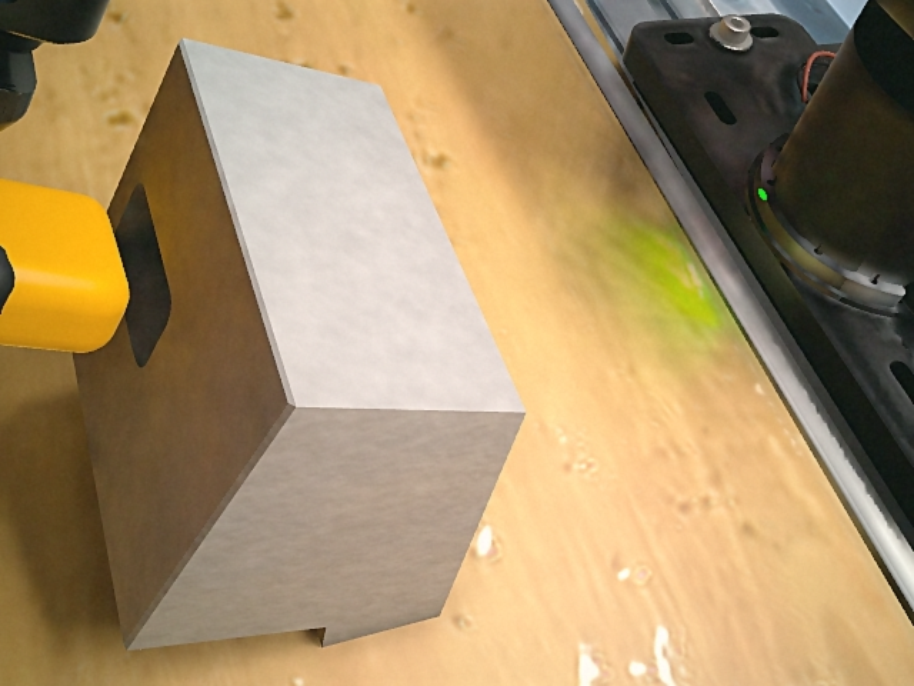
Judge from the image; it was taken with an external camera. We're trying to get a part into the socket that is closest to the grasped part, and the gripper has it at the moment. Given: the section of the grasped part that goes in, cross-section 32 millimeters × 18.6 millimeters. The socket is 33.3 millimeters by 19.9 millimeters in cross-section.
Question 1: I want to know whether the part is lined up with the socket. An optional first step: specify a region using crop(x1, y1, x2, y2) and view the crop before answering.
crop(0, 100, 320, 420)
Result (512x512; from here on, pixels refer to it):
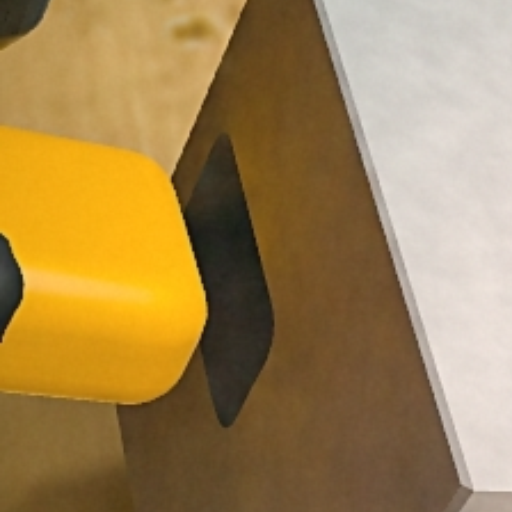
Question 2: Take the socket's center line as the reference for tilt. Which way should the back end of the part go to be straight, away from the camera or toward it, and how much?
Away from the camera, 2 degrees.
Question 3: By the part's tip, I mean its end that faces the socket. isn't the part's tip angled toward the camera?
no
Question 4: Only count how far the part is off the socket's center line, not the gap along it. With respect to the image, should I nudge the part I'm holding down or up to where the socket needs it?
up
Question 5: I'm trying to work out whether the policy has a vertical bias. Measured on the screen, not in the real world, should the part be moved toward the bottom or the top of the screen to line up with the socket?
Top
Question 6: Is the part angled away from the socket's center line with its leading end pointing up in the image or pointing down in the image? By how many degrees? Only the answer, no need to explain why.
3° down
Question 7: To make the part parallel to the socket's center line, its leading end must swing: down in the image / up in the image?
Up
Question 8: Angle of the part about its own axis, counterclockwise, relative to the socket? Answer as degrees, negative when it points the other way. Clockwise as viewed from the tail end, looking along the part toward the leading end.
+7
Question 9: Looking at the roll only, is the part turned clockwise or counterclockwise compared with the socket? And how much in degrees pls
7° counterclockwise
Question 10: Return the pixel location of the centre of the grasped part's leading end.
(178, 282)
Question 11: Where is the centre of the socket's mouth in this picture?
(223, 279)
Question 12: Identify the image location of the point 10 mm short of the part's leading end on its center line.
(89, 268)
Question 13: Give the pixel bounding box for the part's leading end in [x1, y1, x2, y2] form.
[144, 178, 216, 390]
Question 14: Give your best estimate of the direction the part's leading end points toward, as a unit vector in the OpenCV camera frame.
[0.78, 0.11, 0.62]
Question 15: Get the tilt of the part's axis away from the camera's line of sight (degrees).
70
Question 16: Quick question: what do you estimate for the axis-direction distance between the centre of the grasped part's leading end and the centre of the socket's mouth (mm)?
5
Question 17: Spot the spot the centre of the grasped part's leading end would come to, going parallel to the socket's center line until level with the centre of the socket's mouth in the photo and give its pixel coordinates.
(223, 286)
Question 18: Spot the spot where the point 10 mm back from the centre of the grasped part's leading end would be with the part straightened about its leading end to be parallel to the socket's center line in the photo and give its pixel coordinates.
(88, 273)
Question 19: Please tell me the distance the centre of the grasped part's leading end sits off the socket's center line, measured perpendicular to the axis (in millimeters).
1
